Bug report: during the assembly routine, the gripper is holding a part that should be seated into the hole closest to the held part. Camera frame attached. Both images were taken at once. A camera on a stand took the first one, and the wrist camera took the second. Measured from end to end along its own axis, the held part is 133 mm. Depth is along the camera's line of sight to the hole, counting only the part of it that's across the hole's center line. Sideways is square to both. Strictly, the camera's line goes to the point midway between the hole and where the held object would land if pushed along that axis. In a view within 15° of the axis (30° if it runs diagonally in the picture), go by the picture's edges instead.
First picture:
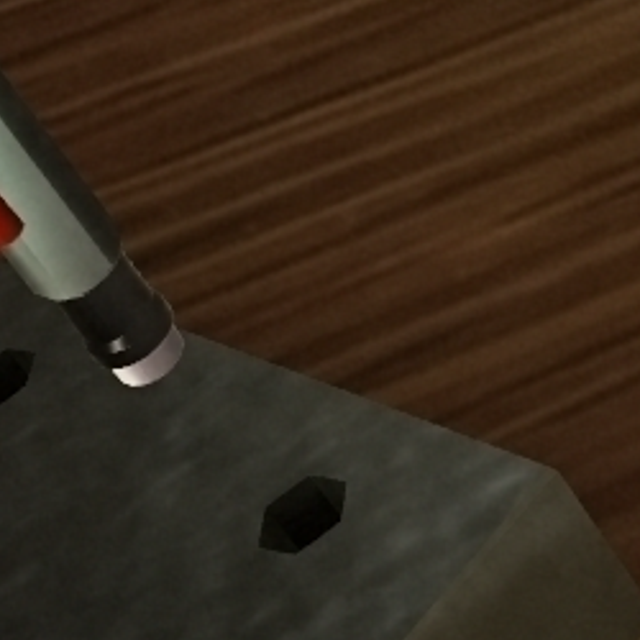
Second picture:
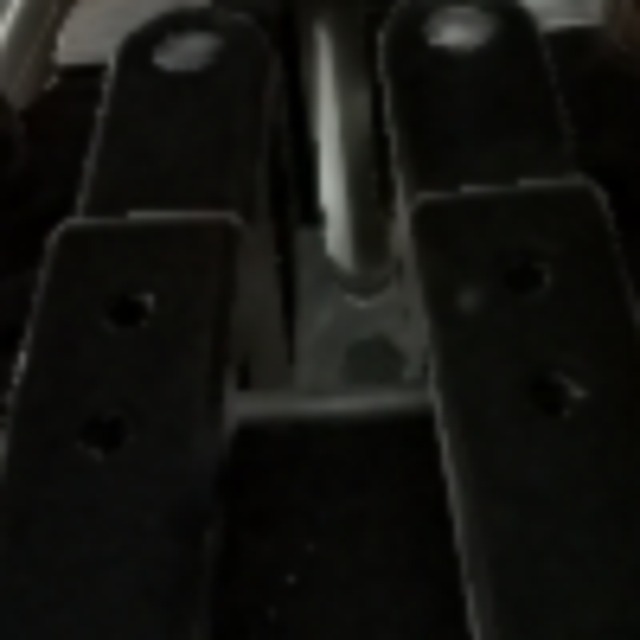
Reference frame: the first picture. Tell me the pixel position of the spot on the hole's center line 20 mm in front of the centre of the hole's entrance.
(186, 364)
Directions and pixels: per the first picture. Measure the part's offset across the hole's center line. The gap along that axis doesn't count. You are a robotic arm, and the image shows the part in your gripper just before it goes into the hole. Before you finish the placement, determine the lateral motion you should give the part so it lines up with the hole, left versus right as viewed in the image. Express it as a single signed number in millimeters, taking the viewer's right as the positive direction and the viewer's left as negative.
+2 mm
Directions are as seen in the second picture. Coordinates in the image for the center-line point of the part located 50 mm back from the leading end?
(347, 90)
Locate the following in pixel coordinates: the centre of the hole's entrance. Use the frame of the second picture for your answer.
(373, 368)
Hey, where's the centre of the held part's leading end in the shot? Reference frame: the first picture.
(153, 361)
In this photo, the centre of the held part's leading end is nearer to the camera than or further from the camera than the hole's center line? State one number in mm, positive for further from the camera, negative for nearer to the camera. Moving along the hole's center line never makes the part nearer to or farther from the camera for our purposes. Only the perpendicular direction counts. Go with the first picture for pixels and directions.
2
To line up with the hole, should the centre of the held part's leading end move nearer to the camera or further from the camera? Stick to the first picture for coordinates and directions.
Nearer
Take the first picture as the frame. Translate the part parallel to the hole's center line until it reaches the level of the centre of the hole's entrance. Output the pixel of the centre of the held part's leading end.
(275, 517)
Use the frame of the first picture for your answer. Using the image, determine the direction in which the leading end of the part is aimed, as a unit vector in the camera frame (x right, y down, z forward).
[0.44, 0.70, 0.56]
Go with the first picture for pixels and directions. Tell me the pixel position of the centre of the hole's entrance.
(302, 514)
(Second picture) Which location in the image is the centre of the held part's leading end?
(366, 282)
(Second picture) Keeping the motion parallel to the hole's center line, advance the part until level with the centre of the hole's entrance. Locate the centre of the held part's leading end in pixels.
(372, 346)
